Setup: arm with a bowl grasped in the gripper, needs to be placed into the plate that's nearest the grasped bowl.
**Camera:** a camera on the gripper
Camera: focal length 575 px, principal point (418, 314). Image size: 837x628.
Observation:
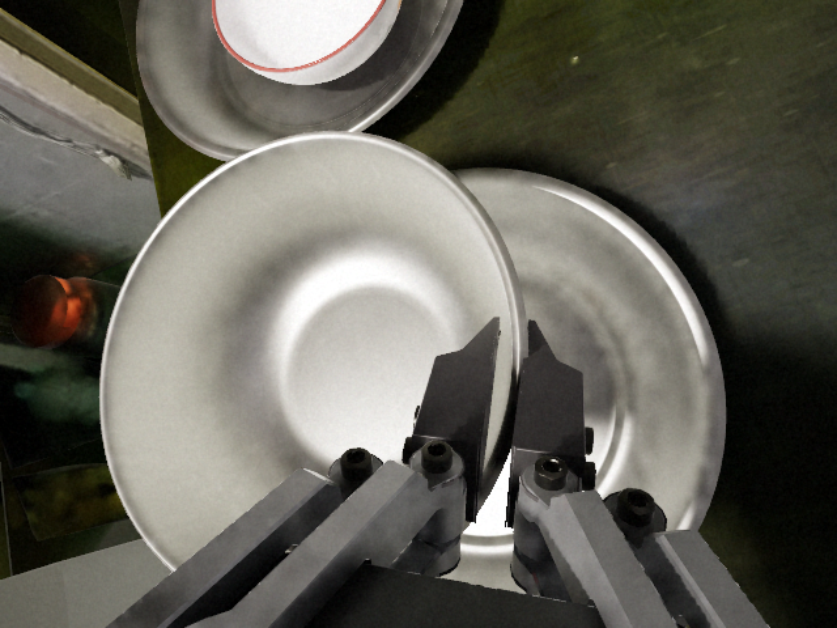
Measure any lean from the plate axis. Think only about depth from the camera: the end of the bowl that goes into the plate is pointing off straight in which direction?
Toward the camera
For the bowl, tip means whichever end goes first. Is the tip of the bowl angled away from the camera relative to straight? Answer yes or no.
no
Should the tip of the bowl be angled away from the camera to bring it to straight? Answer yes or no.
yes
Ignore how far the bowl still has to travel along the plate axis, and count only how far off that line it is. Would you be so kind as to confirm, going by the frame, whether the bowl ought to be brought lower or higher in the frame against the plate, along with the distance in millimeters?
Lower, 4 mm
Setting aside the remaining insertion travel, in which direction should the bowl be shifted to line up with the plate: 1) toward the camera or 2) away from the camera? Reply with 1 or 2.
1
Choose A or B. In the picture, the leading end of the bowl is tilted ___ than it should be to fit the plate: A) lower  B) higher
A
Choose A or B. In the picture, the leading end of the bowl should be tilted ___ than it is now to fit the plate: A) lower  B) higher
B
